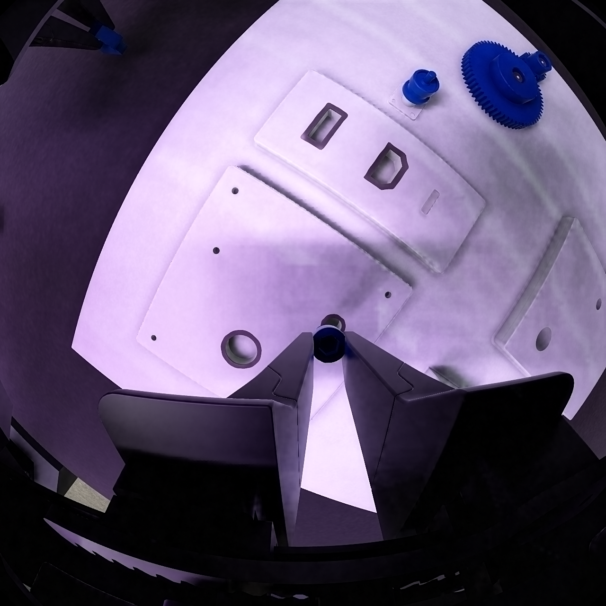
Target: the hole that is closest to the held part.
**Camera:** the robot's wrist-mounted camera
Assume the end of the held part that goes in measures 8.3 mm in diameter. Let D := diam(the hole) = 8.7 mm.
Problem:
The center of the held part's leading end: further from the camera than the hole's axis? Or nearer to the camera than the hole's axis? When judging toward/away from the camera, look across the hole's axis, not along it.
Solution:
nearer
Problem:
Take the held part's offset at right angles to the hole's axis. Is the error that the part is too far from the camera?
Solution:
No
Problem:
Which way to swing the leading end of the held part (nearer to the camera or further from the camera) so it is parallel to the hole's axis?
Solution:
nearer
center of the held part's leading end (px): (323, 334)
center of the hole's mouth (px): (333, 326)
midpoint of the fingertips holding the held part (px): (324, 344)
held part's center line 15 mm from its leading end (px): (326, 339)
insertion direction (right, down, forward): [-0.01, -0.24, 0.97]
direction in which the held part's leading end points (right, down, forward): [0.00, -0.03, 1.00]
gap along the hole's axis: 15.3 mm
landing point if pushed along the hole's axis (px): (321, 323)
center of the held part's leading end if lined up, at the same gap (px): (336, 337)
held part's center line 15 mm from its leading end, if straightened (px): (326, 347)
